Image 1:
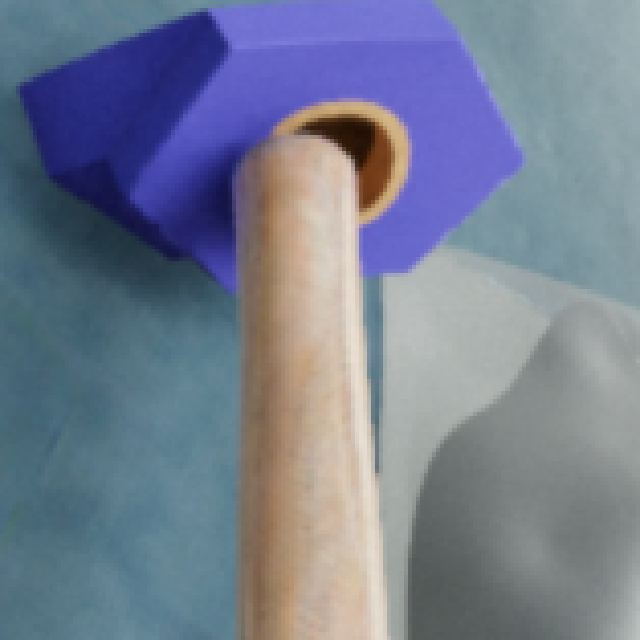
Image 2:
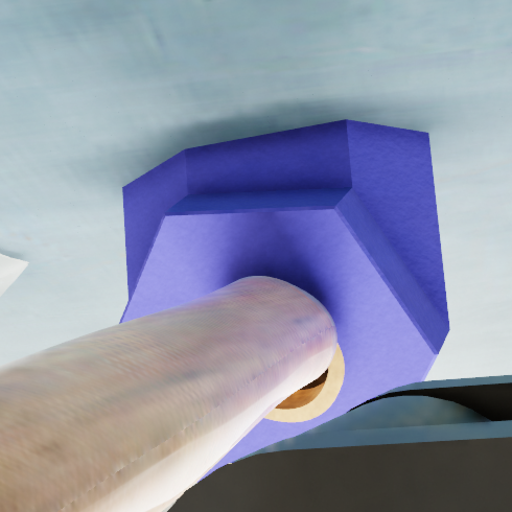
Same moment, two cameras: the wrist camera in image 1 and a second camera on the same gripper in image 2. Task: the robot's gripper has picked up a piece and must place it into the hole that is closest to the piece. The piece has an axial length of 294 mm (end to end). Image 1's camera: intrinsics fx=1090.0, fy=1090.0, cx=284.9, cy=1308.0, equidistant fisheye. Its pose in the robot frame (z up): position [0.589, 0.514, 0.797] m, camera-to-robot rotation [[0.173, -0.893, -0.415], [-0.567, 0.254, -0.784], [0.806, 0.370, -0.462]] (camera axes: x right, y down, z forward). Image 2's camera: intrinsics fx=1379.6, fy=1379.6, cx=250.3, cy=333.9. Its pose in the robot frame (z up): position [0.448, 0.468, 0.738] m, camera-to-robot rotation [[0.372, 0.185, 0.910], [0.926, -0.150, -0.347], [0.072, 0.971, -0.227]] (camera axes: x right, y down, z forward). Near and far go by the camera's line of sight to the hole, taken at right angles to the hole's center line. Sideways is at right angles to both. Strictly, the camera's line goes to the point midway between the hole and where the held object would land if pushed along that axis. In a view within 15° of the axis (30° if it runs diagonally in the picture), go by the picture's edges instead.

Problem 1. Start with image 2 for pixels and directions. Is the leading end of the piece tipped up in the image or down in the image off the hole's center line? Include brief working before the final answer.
Leading end at (275, 330)
50 mm back along its center line: (222, 361)
If it were straight, that would be at (202, 422)
The difference has a component of 60.0 px up in the image
At about 5.15 px/mm, that's 60.0 / 5.15 = 11.7 mm
Its tail end leans asin(11.7 / 50) = 14° that way, so its leading end points down in the image
Answer: down
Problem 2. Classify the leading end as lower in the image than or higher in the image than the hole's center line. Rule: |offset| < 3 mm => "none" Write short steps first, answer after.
Leading end at (275, 330), hole at (264, 356)
Gap along the axis ≈ 2.3 mm
Pushed straight in, it lands at (278, 326)
Its miss has a component of 31.1 px up in the image
Scale that way ≈ 4.33 px/mm
Offset = 31.1 / 4.33 = 7.2 mm
Answer: higher
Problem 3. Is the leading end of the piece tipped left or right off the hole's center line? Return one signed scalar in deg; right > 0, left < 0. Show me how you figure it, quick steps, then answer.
Leading end at (275, 330)
50 mm back along its center line: (222, 361)
If it were straight, that would be at (202, 422)
The difference has a component of 18.9 px right
At about 5.35 px/mm, that's 18.9 / 5.35 = 3.5 mm
Its tail end leans asin(3.5 / 50) = 4° that way, so its leading end points left
Answer: -4
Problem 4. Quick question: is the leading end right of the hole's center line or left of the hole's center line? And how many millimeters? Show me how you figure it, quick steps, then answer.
Leading end at (275, 330), hole at (264, 356)
Gap along the axis ≈ 2.3 mm
Pushed straight in, it lands at (278, 326)
Its miss has a component of 13.7 px right
Scale that way ≈ 4.49 px/mm
Offset = 13.7 / 4.49 = 3.1 mm
Answer: 3.1 mm right
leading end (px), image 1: (294, 180)
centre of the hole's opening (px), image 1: (333, 170)
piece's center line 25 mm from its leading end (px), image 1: (298, 262)
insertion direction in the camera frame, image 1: [-0.26, -0.96, -0.12]
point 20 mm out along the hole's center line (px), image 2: (238, 390)
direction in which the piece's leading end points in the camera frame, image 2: [0.21, -0.11, 0.97]
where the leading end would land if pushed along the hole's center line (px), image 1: (291, 174)
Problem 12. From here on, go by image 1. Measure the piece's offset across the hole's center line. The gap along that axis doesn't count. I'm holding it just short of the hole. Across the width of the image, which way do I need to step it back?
To the right.
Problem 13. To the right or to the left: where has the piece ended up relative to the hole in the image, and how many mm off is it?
To the left, 7.2 mm
